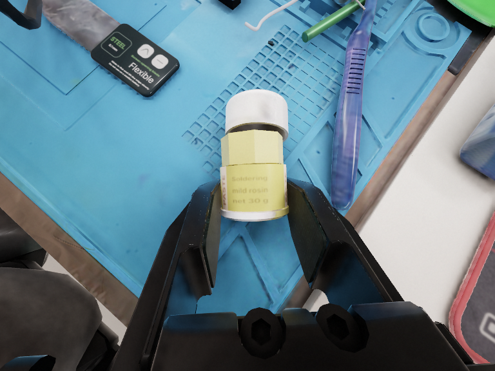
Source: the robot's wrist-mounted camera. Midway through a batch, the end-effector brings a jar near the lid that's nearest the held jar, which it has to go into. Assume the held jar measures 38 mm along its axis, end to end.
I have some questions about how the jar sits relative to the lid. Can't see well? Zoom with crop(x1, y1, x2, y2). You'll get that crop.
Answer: crop(170, 30, 370, 230)
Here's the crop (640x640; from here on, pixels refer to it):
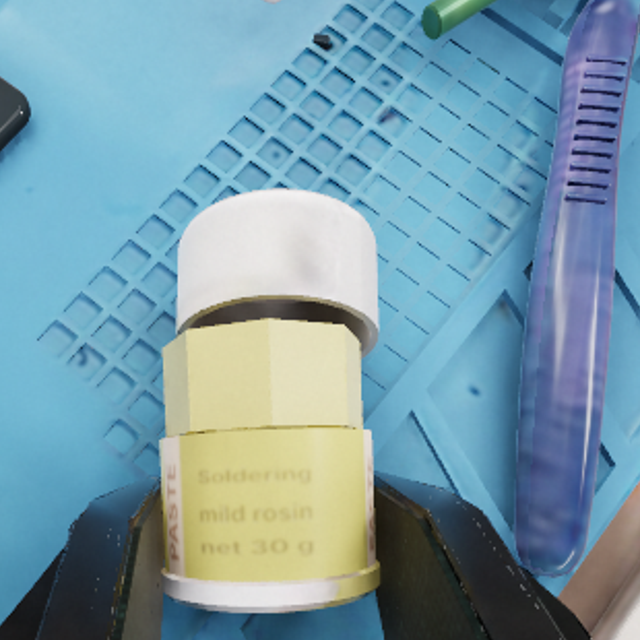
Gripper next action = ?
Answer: Swing the jar's back end 2 degrees left and 11 degrees to the near side, pivoting on its leading end. Shift the jar 2.5 mm right and 9.8 mm to the far side. Then push it straight in.
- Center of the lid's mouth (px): (276,343)
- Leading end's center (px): (261,344)
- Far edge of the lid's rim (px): (275,376)
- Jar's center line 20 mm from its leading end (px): (266,473)
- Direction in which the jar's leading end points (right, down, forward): [-0.04, -1.00, -0.04]
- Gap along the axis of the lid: 4.4 mm
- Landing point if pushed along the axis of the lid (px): (261,318)
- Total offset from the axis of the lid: 10.1 mm
